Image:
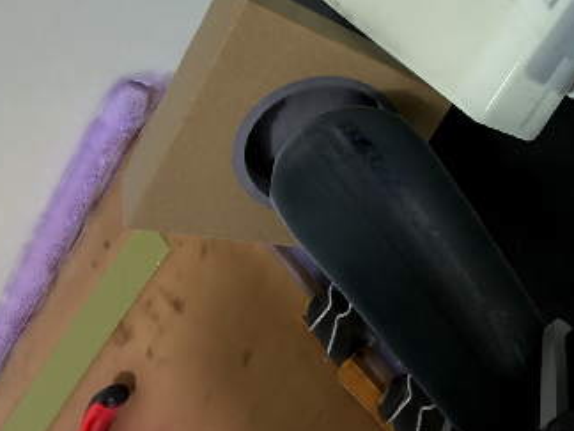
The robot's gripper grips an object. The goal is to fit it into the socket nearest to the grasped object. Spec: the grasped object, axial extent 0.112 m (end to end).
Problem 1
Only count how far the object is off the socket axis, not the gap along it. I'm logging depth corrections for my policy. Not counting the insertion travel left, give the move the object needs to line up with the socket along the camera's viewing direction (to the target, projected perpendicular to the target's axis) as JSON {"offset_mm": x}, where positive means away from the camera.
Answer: {"offset_mm": 8.1}
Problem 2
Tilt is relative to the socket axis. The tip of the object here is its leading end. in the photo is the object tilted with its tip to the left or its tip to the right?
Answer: left
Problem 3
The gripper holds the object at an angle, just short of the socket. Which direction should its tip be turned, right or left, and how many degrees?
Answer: Right, 5 degrees
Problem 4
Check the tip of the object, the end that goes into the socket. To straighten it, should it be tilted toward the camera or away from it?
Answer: Away from it
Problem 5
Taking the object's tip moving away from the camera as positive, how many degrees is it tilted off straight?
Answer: -22°
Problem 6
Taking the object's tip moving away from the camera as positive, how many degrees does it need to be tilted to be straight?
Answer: 22°
